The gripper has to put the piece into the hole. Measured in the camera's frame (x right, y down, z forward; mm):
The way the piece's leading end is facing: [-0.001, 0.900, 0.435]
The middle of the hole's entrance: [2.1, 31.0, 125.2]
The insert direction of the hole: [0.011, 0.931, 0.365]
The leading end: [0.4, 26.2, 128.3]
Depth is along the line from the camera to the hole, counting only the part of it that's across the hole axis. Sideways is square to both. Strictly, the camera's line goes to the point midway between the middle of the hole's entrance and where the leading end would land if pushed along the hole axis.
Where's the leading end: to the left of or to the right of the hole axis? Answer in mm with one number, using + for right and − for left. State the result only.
-1.7
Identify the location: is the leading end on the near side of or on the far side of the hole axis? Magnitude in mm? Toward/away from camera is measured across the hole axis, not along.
4.6 mm to the far side
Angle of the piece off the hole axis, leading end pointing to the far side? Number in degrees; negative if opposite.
4
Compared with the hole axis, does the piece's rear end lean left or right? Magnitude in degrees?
1 degree right
